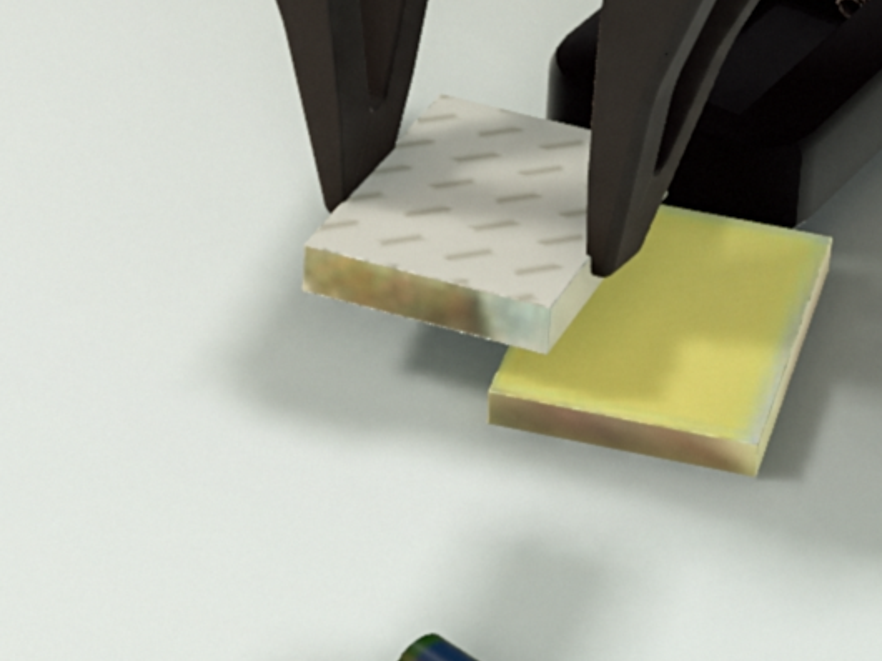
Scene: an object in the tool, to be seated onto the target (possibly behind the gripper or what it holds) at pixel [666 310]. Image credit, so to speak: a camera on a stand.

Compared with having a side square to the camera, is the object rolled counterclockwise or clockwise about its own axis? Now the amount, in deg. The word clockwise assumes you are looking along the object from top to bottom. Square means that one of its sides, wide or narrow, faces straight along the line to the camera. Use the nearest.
19° clockwise
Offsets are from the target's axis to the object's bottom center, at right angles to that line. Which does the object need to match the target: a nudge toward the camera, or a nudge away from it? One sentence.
It needs a nudge toward the camera.
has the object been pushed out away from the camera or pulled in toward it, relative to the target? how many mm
pushed out away from the camera, 8.8 mm
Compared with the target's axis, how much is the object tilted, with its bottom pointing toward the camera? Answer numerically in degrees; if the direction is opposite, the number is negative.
+6
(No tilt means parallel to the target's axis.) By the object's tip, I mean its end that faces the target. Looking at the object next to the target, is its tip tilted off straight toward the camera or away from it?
Its tip is tilted off toward the camera.
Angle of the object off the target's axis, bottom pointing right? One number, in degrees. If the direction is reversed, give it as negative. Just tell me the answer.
-1
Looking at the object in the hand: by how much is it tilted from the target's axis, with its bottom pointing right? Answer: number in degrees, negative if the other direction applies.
-1
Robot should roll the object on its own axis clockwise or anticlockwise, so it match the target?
anticlockwise
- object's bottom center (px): [489, 242]
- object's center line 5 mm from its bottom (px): [492, 211]
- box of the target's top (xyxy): [489, 190, 832, 441]
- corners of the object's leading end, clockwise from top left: [437, 138], [666, 195], [546, 355], [301, 291]
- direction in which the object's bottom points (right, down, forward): [-0.10, 0.82, 0.56]
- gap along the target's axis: 3.7 mm
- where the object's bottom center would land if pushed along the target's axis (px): [489, 262]
